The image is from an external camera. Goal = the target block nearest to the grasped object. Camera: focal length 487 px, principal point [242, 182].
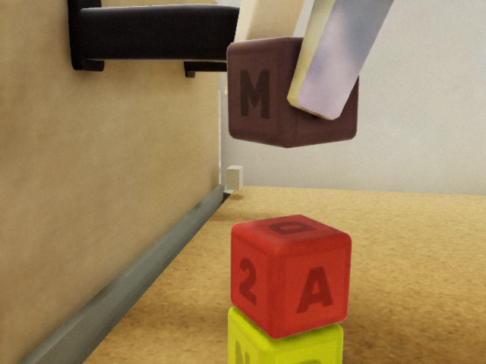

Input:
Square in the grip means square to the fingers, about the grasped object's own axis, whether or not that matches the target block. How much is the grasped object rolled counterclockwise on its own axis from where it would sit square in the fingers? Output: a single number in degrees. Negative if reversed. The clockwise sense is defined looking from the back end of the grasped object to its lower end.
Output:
+6
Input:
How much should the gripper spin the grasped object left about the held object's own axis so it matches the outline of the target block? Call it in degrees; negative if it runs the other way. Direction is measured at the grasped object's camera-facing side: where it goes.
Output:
+7
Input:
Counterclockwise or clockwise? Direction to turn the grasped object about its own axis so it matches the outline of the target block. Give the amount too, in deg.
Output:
clockwise, 7 degrees
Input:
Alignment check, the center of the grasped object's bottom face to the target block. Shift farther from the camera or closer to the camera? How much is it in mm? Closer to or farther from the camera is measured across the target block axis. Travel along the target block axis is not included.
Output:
closer, 0.1 mm
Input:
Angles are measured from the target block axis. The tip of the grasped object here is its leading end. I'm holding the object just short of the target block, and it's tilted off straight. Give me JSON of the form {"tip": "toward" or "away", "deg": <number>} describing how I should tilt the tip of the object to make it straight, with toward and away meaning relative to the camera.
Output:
{"tip": "toward", "deg": 2}
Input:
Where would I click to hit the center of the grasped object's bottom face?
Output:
[291, 140]
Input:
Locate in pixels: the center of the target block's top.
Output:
[289, 227]
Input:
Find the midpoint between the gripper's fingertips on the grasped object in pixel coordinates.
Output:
[275, 108]
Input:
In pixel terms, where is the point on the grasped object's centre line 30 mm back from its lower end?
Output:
[292, 53]
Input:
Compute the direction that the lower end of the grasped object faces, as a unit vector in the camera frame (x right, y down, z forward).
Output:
[0.01, 0.97, 0.22]
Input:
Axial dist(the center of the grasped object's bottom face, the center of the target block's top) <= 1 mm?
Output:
no
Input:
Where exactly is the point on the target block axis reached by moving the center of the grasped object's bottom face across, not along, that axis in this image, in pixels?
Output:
[292, 140]
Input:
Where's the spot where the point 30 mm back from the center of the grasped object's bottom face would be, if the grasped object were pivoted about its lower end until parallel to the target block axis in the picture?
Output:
[293, 53]
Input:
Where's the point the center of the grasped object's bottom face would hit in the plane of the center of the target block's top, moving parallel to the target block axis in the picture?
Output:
[288, 227]
